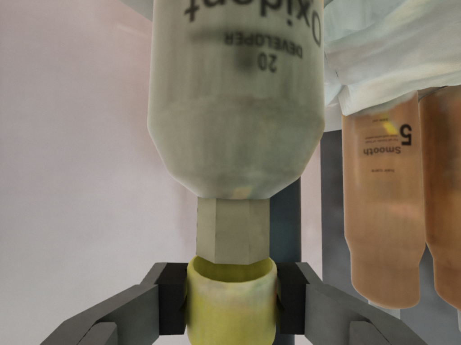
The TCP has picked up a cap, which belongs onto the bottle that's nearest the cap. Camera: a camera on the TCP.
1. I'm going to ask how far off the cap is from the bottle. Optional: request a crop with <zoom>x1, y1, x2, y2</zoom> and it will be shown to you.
<zoom>150, 185, 310, 345</zoom>
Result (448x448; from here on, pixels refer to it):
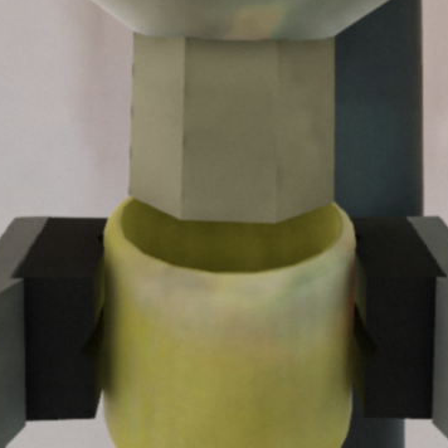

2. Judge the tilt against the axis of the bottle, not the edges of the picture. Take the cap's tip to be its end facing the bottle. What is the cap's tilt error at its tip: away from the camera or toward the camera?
The tip is off by 4° toward the camera.

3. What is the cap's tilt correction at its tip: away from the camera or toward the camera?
The tip needs 4° away from the camera.

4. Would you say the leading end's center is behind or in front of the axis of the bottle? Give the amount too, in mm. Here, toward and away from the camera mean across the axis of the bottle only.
In front, 0.1 mm
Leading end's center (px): (229, 213)
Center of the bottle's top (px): (232, 185)
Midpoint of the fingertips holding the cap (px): (227, 257)
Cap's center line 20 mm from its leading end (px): (227, 359)
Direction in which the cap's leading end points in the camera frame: [0.01, -1.00, 0.00]
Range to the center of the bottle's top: 8.4 cm
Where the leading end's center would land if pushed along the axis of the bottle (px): (230, 185)
